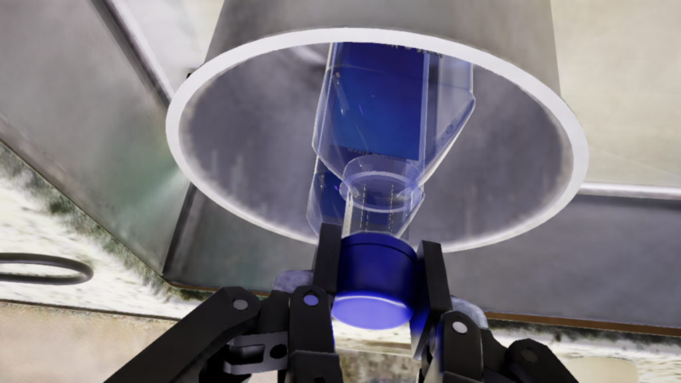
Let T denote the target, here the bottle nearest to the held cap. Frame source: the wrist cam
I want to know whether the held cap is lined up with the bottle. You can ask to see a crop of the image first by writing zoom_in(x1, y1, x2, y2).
zoom_in(290, 190, 440, 340)
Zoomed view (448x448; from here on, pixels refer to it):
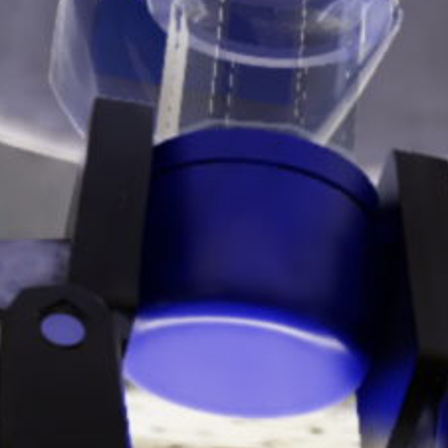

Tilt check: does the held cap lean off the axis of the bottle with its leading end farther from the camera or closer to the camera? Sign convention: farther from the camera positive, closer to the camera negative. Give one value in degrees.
10

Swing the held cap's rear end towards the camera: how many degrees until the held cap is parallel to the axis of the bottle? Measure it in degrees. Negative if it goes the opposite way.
-10
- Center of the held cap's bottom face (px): (250, 201)
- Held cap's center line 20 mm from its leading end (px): (236, 351)
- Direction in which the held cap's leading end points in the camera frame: [0.12, -0.77, 0.62]
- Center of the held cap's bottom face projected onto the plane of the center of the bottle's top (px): (254, 161)
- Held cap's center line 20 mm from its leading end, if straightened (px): (235, 362)
